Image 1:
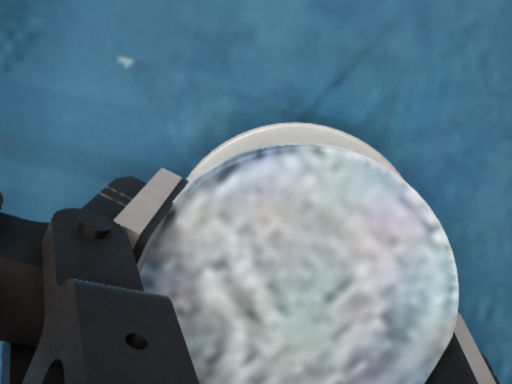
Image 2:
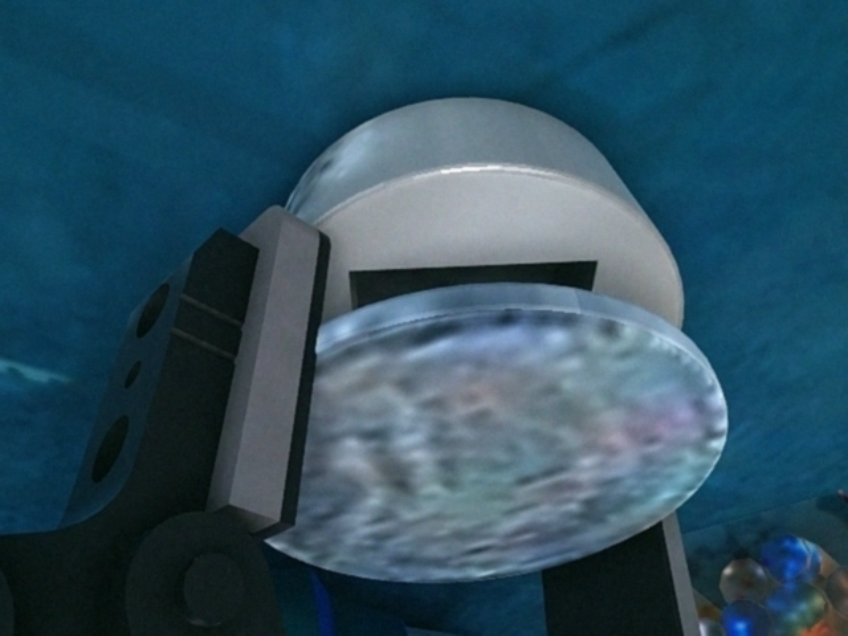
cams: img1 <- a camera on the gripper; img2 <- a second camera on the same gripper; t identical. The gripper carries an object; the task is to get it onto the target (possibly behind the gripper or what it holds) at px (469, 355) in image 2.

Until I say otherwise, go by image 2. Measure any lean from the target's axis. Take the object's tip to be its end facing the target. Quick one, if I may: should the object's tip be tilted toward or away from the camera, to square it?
Away
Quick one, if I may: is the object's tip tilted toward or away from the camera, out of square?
Toward
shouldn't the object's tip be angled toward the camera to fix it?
no
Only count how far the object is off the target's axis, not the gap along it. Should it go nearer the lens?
Yes
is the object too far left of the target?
yes
